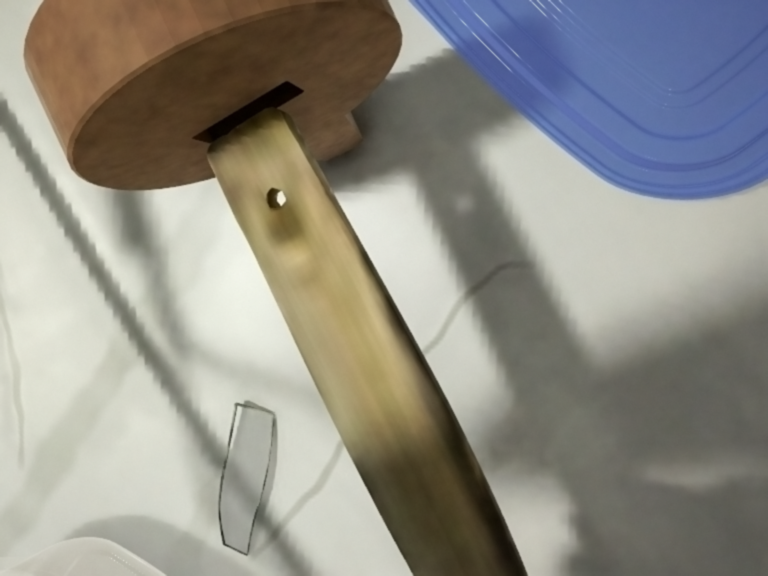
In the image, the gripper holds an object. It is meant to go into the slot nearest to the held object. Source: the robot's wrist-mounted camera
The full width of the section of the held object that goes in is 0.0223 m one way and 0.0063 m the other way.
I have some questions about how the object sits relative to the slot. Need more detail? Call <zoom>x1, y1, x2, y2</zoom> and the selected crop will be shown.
<zoom>50, 0, 500, 450</zoom>
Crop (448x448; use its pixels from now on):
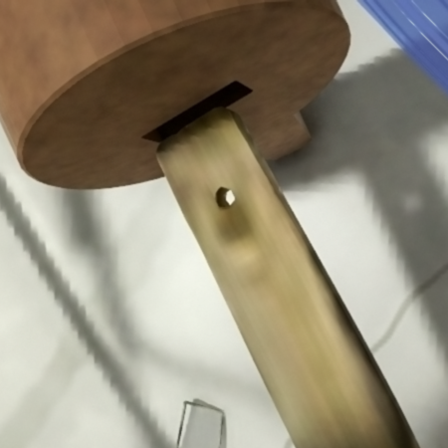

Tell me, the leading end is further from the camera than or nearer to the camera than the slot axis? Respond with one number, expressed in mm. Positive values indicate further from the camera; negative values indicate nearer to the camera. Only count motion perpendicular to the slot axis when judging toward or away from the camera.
0.4

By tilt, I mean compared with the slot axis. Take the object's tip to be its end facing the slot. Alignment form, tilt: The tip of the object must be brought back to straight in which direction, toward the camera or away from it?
The tip must be brought back 1.6° away from the camera.

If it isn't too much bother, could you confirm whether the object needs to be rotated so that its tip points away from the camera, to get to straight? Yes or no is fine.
Yes

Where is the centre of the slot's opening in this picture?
(197, 114)

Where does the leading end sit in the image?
(193, 124)

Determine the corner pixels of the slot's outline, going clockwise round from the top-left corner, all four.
(139, 137), (235, 80), (254, 90), (164, 143)

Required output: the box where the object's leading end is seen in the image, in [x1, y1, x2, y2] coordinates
[152, 101, 233, 145]

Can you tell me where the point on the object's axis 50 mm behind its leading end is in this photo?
(283, 316)

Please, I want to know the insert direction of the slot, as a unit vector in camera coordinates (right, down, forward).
[-0.42, -0.91, 0.00]

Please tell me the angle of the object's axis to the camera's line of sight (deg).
71.9°

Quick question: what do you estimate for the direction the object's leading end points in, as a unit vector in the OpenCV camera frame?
[-0.42, -0.91, -0.02]

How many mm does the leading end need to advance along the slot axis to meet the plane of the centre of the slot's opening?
1.8 mm

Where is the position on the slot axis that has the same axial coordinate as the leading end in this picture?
(200, 121)
